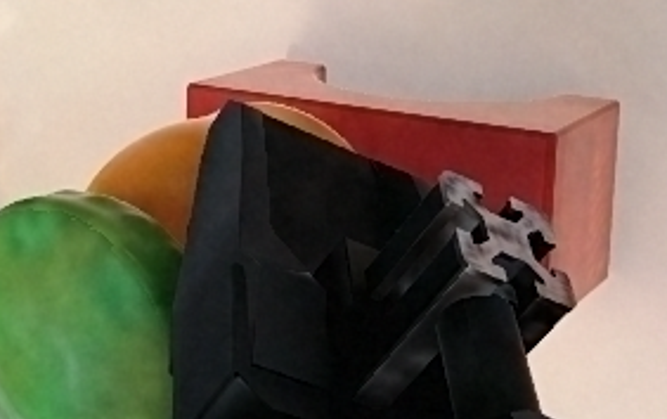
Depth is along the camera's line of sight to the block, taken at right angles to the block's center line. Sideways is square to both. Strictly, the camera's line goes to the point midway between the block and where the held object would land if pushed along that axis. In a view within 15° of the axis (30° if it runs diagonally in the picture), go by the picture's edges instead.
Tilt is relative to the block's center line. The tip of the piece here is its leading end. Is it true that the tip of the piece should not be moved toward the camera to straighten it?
Yes
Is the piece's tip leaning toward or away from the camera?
It's leaning toward the camera.
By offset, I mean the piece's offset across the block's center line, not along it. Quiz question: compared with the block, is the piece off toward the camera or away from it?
Toward it
